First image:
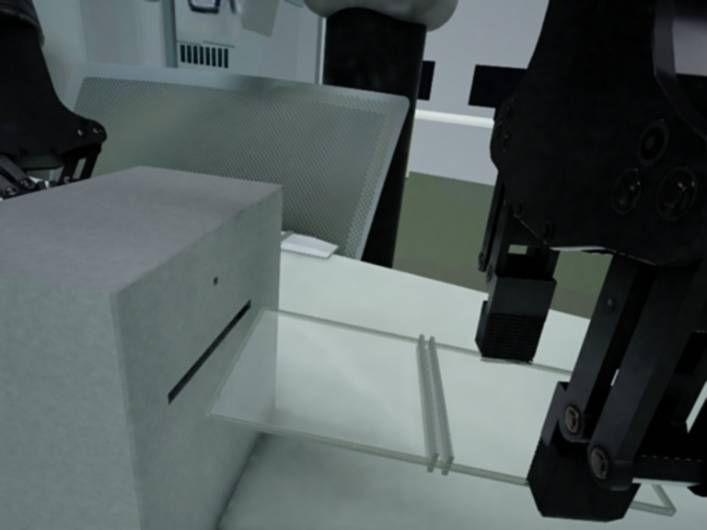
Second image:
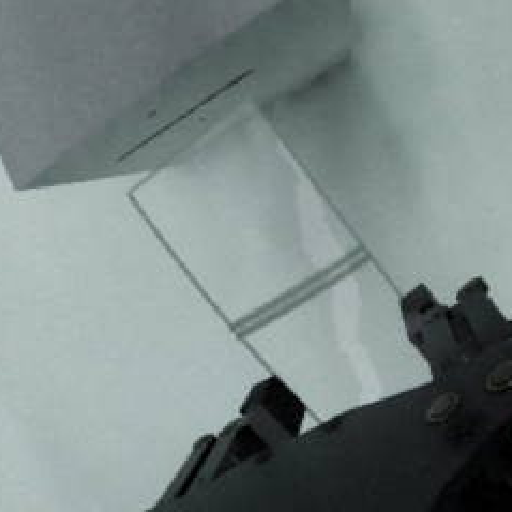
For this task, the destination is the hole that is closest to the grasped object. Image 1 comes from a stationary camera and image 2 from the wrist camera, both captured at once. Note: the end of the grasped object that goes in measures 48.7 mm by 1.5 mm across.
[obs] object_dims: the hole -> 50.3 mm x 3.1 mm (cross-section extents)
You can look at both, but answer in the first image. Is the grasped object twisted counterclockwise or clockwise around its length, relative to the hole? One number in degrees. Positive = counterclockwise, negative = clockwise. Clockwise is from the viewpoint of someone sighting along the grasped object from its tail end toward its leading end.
2

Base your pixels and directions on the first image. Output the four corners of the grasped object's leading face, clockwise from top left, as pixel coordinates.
[262, 305], [262, 309], [202, 419], [202, 414]

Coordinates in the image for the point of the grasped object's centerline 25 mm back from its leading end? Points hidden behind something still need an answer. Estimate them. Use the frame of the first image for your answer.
[327, 370]

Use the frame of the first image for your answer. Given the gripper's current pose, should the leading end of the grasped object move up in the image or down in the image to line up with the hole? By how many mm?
2 mm up

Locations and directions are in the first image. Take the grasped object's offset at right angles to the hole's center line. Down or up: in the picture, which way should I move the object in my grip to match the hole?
up

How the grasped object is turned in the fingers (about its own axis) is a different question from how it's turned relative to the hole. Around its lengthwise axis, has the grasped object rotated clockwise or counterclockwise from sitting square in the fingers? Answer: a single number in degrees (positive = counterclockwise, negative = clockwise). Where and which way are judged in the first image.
1

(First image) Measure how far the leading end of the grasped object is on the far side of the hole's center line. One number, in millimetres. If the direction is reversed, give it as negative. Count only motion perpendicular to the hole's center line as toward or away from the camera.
-3

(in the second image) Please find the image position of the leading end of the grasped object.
[183, 147]

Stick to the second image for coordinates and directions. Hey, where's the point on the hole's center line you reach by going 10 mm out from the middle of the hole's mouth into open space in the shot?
[198, 147]

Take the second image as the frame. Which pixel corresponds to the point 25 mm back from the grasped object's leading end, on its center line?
[236, 217]

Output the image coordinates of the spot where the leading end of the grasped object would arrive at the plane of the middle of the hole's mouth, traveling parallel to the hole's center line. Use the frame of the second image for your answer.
[170, 124]

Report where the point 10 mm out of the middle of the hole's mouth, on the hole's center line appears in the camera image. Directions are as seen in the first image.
[250, 348]

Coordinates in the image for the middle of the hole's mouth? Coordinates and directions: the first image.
[217, 342]

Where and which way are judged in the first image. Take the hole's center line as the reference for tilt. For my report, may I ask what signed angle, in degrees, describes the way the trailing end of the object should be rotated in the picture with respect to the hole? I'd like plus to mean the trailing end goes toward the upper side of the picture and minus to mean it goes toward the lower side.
+2°

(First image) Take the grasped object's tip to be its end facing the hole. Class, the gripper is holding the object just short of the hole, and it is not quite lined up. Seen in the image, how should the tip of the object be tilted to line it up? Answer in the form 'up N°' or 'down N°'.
down 2°

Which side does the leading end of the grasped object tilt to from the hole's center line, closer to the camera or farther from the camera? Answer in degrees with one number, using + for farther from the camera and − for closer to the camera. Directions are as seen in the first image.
-7

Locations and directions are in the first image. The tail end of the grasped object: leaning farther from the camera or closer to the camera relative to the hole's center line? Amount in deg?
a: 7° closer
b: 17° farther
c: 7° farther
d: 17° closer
c

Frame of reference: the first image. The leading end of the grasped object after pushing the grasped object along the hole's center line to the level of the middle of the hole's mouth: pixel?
[211, 347]

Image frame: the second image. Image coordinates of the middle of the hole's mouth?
[181, 117]

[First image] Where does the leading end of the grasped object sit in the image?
[237, 352]
